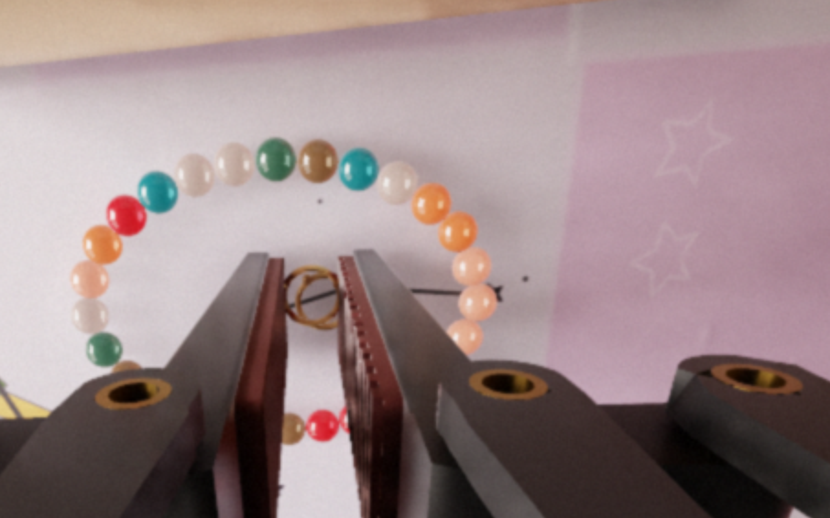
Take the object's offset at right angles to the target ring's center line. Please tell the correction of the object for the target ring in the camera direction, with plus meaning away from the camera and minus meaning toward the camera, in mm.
+3.0 mm
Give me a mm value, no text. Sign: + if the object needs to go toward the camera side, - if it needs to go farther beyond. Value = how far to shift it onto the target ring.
-3.0
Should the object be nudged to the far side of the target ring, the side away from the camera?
Yes
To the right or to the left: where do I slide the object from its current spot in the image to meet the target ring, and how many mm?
To the right, 1.9 mm
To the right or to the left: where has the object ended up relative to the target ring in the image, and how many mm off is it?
To the left, 1.9 mm
